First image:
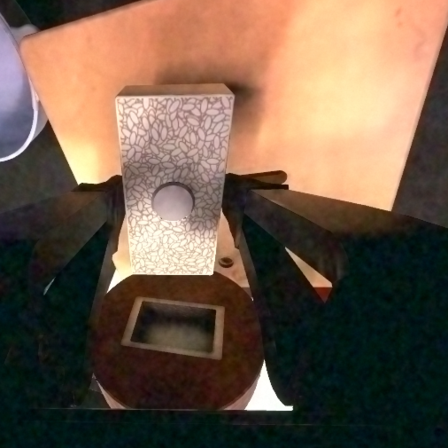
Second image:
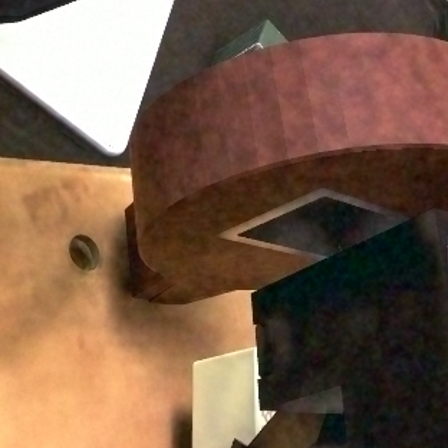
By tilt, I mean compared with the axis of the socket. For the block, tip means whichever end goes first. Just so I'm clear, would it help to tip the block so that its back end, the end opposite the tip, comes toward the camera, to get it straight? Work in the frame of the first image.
Yes
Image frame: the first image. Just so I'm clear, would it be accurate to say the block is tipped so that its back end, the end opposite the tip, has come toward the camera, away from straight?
No
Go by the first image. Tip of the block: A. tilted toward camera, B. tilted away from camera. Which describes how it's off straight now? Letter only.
A
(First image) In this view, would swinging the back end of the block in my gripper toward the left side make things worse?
No
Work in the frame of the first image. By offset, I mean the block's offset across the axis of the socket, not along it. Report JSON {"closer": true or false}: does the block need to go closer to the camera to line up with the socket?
{"closer": true}
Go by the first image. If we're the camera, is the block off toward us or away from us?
away from us
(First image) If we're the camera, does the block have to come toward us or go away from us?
toward us
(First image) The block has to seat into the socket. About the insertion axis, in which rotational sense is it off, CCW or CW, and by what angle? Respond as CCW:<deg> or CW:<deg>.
CCW:10
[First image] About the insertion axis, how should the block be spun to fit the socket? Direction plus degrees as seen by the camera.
CW 10°
